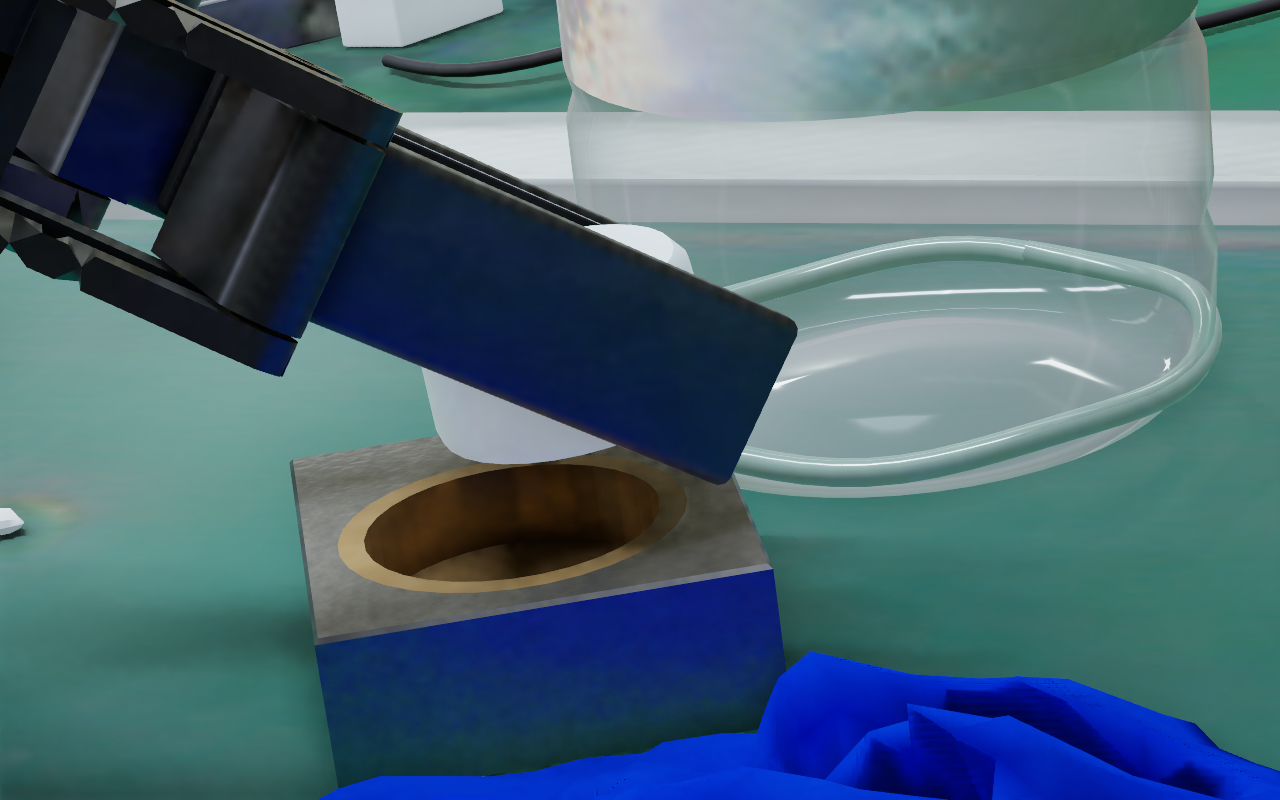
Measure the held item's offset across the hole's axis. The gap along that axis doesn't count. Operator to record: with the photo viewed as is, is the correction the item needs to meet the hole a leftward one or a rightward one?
Leftward
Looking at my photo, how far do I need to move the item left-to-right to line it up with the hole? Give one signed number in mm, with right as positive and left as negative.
-10.3 mm
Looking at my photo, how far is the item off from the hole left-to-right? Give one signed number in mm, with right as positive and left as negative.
+10.3 mm
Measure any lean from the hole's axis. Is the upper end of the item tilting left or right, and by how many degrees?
Left, 6.2 degrees
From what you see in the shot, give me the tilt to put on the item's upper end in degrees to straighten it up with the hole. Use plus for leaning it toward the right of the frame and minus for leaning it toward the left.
6.2°
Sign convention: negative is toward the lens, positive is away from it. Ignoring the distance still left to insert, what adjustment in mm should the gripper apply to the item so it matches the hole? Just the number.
-6.5
